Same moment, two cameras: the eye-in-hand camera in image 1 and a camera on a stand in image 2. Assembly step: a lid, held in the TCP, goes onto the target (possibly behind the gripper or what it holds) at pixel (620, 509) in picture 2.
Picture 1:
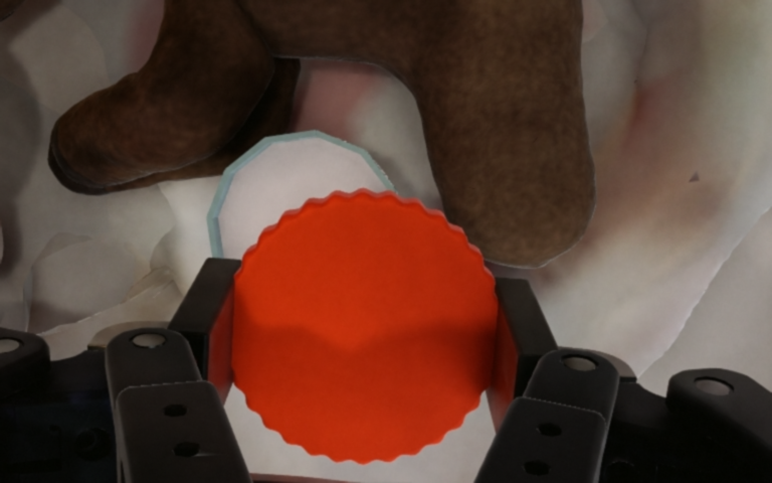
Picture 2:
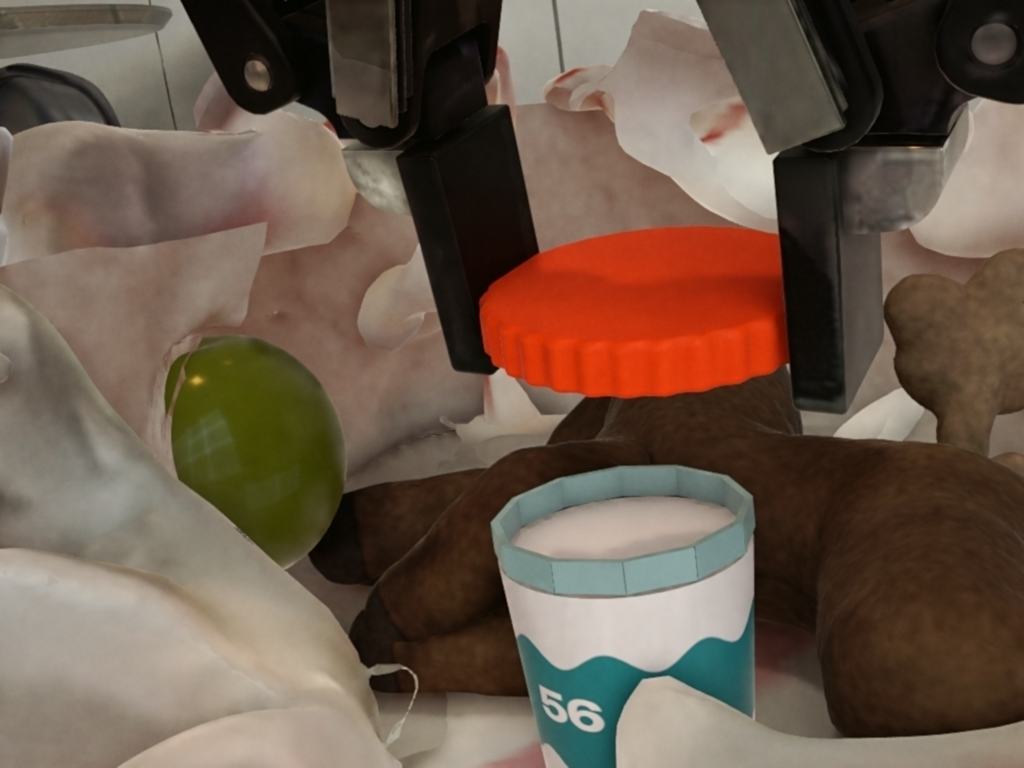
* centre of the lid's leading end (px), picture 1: (363, 322)
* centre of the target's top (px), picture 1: (304, 229)
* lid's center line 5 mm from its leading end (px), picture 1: (363, 329)
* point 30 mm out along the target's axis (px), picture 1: (281, 236)
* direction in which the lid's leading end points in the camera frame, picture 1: [-0.01, -0.19, 0.98]
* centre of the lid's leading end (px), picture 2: (656, 326)
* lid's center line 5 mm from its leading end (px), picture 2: (653, 295)
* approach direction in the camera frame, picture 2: [0.14, 0.96, 0.25]
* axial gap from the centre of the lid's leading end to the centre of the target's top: 37 mm
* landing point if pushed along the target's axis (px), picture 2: (680, 551)
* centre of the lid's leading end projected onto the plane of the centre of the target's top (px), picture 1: (376, 299)
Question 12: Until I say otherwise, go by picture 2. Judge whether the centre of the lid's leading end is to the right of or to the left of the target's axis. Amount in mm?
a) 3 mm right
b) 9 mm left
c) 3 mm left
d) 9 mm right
d
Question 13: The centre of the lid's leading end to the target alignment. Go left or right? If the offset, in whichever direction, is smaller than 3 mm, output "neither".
left
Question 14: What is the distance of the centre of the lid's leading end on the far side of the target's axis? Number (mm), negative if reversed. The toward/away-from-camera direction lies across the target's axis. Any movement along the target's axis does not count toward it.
-21
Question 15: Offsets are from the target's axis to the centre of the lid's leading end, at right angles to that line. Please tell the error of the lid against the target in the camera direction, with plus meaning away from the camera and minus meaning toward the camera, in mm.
-21 mm
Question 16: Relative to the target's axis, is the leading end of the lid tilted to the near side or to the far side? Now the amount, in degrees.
far side, 8.8 degrees
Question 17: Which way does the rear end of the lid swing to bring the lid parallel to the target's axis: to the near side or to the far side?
far side
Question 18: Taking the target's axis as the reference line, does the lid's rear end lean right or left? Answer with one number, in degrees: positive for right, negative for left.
0.8
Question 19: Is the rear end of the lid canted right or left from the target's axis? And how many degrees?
right, 0.8 degrees
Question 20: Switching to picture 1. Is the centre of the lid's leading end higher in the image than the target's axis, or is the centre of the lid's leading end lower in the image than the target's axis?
lower
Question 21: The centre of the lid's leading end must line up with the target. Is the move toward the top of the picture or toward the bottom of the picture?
up
